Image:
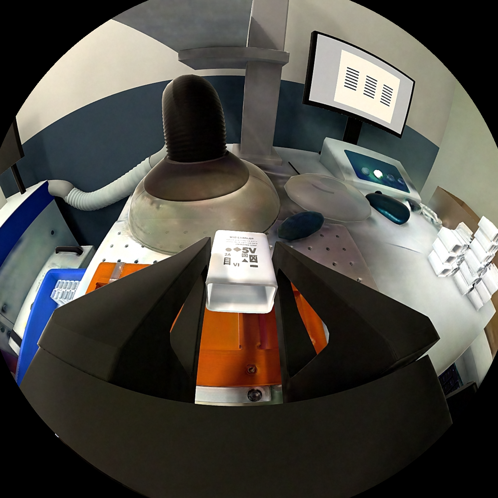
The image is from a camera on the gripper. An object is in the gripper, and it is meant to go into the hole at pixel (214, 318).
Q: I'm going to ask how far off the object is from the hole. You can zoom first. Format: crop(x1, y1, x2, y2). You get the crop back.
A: crop(170, 230, 350, 410)
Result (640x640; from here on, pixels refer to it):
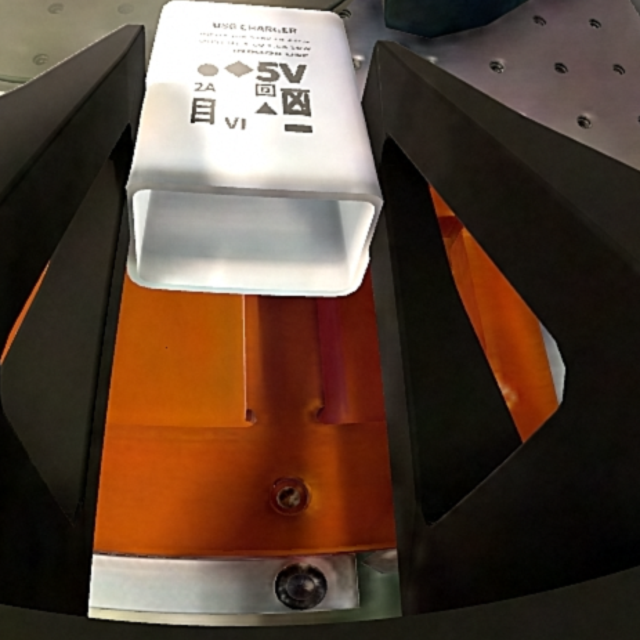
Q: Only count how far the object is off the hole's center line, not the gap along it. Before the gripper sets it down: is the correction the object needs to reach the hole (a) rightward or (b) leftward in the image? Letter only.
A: b
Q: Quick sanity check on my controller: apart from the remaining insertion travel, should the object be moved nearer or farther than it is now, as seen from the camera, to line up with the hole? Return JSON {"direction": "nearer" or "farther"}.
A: {"direction": "nearer"}
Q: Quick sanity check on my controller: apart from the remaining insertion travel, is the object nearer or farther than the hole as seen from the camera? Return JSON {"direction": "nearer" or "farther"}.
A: {"direction": "farther"}
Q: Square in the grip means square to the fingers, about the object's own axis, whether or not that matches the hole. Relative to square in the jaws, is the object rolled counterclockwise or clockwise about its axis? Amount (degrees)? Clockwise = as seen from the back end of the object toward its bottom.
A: 0 deg
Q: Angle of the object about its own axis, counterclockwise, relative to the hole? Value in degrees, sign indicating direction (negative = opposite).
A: -1
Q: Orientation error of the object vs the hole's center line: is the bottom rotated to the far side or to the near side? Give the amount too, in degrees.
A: 9 deg to the near side
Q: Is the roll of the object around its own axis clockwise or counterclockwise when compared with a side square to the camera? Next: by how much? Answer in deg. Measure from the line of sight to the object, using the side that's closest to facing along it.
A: 4 deg counterclockwise
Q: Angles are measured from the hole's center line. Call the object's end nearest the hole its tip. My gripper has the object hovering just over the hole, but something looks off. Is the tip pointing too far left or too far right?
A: Too far left.
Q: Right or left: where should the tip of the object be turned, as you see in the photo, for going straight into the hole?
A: right
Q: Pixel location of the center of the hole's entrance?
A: [158, 315]
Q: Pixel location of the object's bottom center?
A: [243, 183]
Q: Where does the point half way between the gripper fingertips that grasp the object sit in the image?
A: [257, 70]
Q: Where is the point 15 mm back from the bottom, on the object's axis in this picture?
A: [251, 117]
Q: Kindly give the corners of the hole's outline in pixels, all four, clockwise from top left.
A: [80, 214], [250, 218], [255, 428], [54, 419]
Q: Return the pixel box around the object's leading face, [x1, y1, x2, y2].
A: [133, 93, 351, 296]
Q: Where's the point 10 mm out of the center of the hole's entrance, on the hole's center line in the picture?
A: [153, 295]
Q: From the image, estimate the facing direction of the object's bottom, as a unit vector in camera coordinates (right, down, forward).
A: [-0.11, 0.80, 0.59]
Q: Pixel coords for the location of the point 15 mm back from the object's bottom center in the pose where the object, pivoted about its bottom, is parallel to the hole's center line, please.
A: [246, 128]
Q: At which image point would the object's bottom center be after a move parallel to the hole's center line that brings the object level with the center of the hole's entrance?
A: [240, 267]
